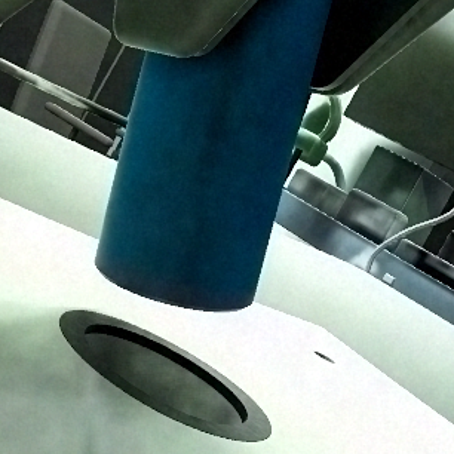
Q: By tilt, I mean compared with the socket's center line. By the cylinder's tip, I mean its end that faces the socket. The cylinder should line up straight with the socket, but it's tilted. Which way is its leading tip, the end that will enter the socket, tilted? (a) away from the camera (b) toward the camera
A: a
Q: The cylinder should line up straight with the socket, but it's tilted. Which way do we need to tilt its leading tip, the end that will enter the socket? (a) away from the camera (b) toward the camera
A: b
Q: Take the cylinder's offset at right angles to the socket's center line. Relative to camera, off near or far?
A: Far
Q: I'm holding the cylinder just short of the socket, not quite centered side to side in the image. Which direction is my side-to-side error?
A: Leftward.
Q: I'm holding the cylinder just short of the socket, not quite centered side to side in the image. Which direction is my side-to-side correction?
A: Rightward.
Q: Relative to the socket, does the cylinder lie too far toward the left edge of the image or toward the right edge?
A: It lies too far toward the left edge.
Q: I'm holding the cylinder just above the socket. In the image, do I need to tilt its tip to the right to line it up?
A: No
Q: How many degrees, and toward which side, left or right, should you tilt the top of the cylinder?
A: 14 degrees, right
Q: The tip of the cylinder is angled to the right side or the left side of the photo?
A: It is angled to the right side.
